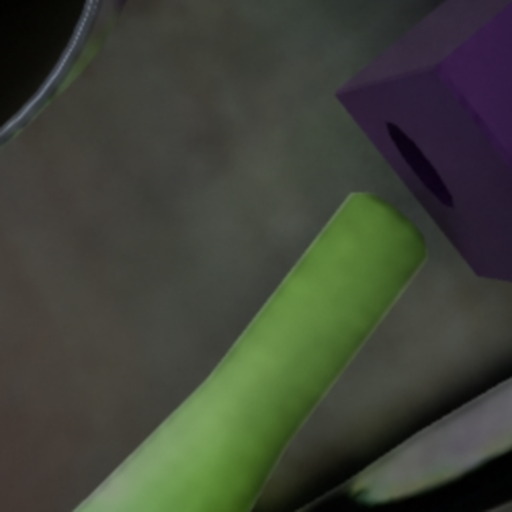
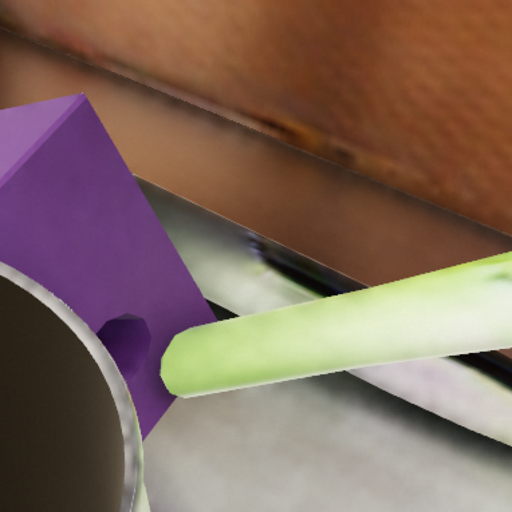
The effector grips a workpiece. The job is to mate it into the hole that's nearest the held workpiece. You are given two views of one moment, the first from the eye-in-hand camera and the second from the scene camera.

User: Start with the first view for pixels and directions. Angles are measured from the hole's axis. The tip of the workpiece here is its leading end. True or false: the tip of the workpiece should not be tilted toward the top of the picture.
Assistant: True
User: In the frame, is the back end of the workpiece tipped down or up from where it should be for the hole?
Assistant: down
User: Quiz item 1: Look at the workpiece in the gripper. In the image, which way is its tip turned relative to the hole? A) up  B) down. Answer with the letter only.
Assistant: A
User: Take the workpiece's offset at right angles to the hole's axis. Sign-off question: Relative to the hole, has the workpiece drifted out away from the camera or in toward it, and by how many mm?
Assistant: Out away from the camera, 6.3 mm
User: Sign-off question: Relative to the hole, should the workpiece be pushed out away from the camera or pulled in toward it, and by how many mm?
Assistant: In toward the camera, 6.3 mm
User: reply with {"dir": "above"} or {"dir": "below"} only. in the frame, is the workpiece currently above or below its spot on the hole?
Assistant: {"dir": "below"}
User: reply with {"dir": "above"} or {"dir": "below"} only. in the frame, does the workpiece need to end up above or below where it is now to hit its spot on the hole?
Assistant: {"dir": "above"}
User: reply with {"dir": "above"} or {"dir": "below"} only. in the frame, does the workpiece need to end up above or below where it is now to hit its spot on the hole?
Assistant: {"dir": "above"}
